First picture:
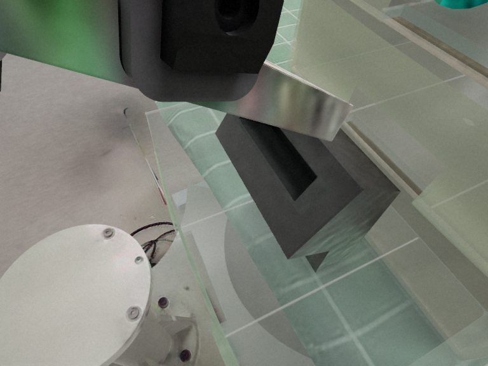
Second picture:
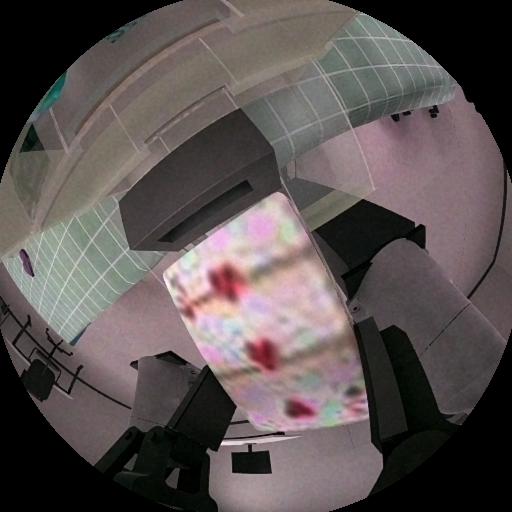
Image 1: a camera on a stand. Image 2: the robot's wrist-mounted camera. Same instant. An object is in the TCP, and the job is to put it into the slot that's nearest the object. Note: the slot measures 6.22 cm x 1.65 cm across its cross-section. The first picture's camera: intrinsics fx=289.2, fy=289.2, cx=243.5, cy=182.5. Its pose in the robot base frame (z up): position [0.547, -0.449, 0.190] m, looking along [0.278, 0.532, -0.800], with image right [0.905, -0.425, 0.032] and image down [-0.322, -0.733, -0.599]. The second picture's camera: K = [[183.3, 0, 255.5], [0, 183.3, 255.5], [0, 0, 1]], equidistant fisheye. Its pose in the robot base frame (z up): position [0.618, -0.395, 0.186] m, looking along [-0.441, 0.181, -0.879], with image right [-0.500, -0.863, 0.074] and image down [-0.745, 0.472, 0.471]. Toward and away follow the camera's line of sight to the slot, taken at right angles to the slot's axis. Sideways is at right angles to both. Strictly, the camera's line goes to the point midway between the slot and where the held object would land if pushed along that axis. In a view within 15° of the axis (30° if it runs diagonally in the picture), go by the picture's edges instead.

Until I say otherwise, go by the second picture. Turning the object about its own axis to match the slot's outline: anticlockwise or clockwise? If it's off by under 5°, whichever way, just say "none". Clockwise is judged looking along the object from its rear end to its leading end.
clockwise
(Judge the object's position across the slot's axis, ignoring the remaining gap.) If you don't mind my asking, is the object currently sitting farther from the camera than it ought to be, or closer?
closer
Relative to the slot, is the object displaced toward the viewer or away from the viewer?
Toward the viewer
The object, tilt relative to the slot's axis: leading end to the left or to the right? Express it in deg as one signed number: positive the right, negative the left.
1
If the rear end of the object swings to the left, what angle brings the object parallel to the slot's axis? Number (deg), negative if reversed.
-1
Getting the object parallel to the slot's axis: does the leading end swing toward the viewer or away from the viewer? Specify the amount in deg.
0°
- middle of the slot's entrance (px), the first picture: [272, 143]
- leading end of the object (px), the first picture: [287, 91]
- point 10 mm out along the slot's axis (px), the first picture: [258, 140]
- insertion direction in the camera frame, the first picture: [0.75, 0.04, 0.66]
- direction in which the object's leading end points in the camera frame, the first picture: [0.75, 0.06, 0.66]
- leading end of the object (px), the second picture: [215, 238]
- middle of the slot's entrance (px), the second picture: [203, 214]
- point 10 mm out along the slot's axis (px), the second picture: [210, 229]
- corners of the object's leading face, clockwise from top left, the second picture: [161, 272], [277, 187], [287, 196], [181, 268]
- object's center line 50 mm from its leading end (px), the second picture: [278, 360]
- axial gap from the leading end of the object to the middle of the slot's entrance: 25.3 mm
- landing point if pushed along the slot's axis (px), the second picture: [190, 184]
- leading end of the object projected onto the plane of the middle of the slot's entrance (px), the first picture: [326, 106]
